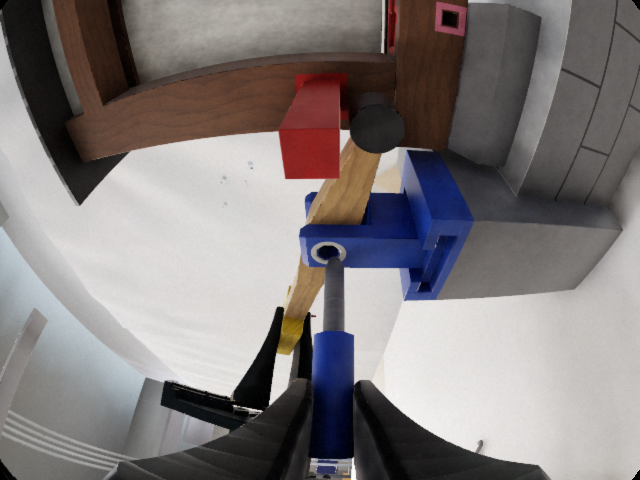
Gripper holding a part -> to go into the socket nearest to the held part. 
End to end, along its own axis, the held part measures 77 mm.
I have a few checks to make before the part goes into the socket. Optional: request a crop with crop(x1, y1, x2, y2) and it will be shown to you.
crop(270, 220, 370, 320)
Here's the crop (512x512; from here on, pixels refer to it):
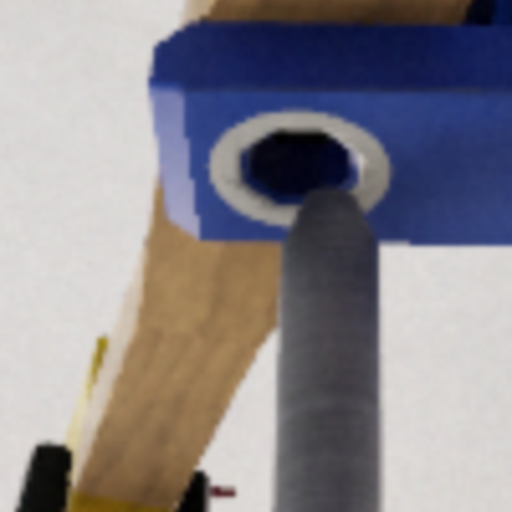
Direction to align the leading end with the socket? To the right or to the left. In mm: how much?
Left, 3 mm
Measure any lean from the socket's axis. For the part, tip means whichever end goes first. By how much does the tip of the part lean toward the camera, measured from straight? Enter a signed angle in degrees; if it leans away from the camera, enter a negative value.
4°
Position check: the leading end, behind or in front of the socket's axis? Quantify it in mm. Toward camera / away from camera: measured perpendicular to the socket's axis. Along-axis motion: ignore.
Behind, 2 mm
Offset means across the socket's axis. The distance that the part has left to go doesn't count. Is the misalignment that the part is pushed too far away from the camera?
Yes
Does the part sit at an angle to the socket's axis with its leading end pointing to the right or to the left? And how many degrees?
Left, 1°
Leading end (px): [330, 200]
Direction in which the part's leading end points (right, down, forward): [0.04, -0.78, 0.63]
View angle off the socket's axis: 50°
